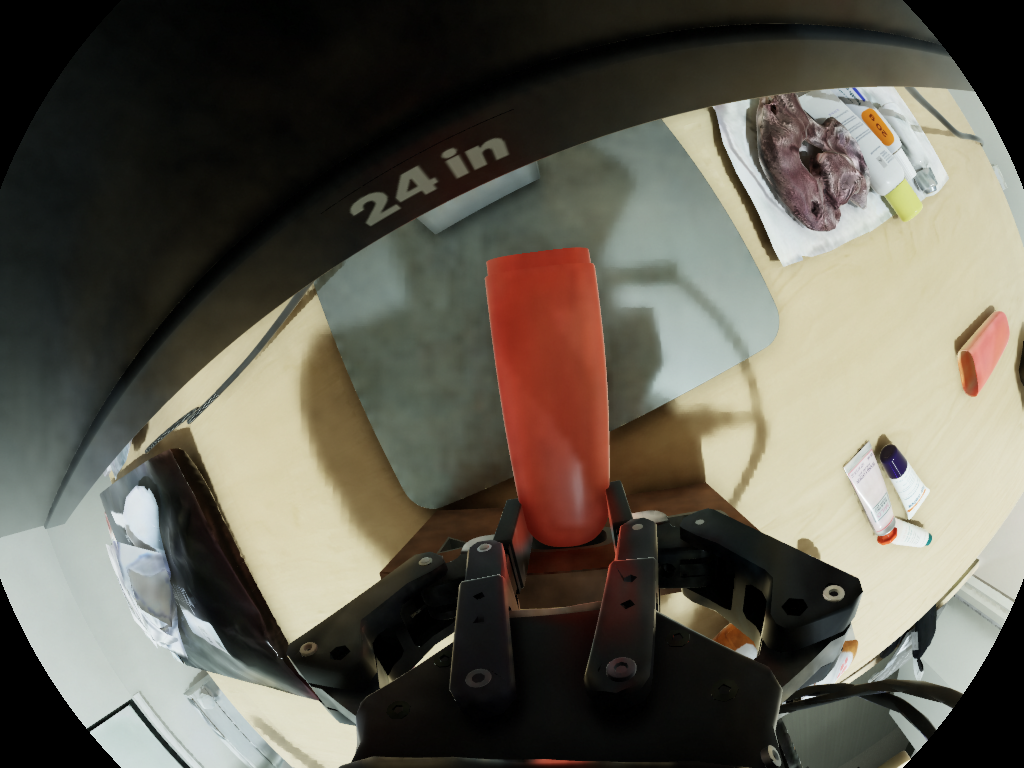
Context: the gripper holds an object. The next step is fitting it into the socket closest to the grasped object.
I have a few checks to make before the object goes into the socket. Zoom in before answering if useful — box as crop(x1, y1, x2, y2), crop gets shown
crop(400, 270, 760, 630)
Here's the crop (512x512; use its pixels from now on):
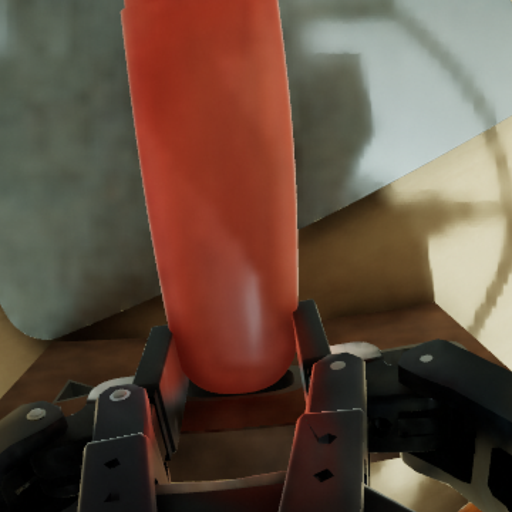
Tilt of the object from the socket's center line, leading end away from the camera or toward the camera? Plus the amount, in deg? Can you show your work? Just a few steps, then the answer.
If it were straight, the object would be seen about 63° from end-on
It's seen about 60° from end-on
Its rear end leans 63 - 60 = 3° toward the camera, so its leading end points away from the camera
Answer: away, 3°
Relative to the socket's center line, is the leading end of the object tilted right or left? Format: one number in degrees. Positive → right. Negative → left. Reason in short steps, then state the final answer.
Leading end at (239, 388)
50 mm back along its center line: (225, 230)
If it were straight, that would be at (222, 228)
The difference has a component of 3.0 px right
At about 3.58 px/mm, that's 3.0 / 3.58 = 0.8 mm
Its rear end leans asin(0.8 / 50) = 1° that way, so its leading end points left
Answer: -1
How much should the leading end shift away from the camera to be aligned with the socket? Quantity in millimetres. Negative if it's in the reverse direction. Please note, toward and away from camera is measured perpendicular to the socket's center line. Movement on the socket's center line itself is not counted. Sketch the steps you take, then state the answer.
Leading end at (239, 388), socket at (238, 382)
Gap along the axis ≈ 2.3 mm
Pushed straight in, it lands at (240, 394)
Its miss has a component of 12.0 px toward the camera
Scale that way ≈ 1.41 px/mm
Offset = 12.0 / 1.41 = 8.5 mm
Answer: 8.5
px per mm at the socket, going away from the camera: 1.3
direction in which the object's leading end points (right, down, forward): [0.12, 0.99, 0.09]
